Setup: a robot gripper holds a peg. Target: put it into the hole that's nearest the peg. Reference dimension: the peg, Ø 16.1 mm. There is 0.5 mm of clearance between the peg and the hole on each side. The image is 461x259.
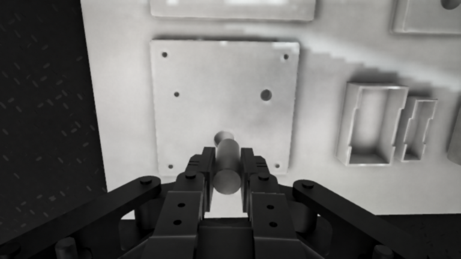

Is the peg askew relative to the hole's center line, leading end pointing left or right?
right
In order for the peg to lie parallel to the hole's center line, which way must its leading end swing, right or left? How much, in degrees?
3° left
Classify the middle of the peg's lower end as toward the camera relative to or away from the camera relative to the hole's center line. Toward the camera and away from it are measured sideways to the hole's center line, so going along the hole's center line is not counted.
toward
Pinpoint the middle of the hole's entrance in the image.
(224, 140)
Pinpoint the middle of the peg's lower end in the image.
(228, 148)
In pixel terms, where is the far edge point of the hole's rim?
(225, 150)
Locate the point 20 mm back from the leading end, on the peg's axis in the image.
(228, 160)
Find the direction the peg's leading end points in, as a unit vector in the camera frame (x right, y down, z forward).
[0.01, -0.29, 0.96]
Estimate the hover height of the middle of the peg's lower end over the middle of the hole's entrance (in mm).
25.5
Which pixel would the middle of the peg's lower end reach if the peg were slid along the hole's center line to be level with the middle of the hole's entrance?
(227, 137)
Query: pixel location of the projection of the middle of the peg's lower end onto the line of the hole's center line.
(225, 152)
